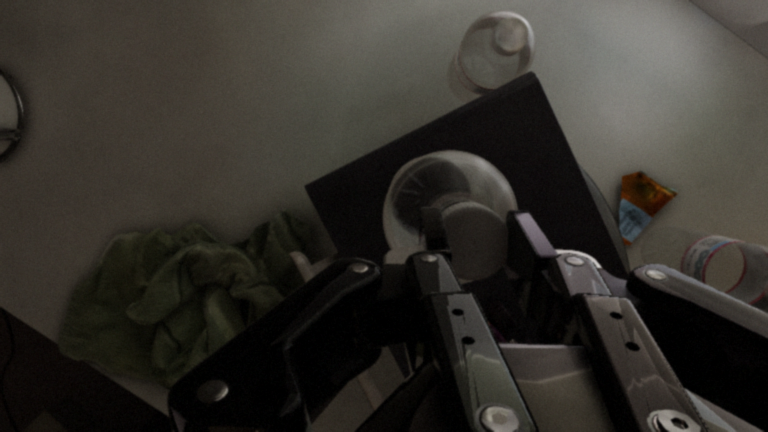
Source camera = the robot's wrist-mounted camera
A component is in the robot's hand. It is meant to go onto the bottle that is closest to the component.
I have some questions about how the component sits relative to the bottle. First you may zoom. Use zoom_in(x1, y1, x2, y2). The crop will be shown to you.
zoom_in(360, 160, 520, 320)
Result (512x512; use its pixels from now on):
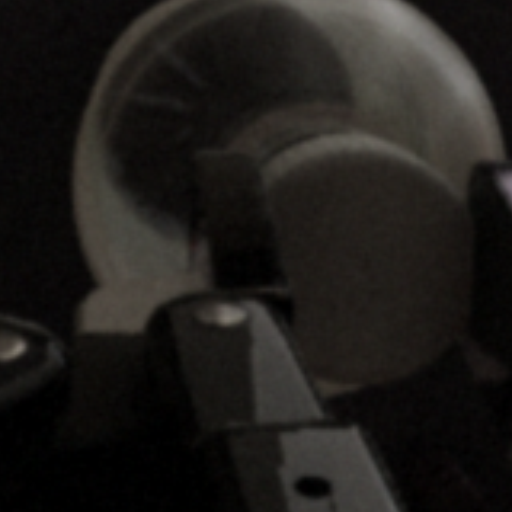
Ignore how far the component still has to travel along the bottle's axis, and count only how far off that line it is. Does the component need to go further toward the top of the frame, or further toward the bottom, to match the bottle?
Further toward the top
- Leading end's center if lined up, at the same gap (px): (331, 234)
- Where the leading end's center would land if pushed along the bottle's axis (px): (327, 231)
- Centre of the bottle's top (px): (317, 217)
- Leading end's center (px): (343, 249)
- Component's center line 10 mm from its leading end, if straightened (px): (356, 264)
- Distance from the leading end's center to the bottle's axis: 2.3 mm
